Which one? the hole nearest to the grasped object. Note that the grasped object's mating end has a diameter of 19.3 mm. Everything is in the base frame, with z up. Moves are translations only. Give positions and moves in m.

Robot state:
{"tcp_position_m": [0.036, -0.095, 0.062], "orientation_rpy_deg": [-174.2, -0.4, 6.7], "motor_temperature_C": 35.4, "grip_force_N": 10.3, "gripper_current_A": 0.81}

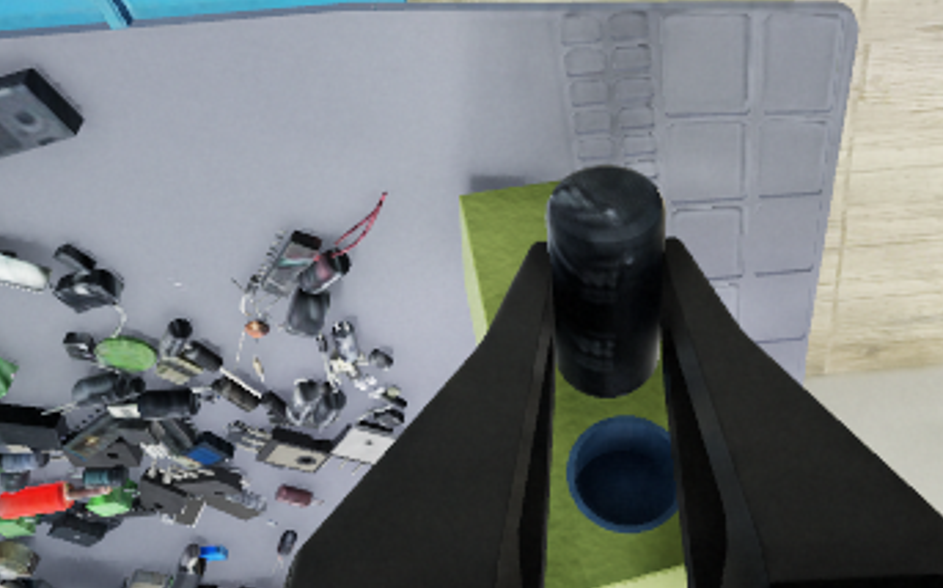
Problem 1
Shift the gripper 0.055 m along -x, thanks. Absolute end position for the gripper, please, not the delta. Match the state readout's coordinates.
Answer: [-0.019, -0.095, 0.062]
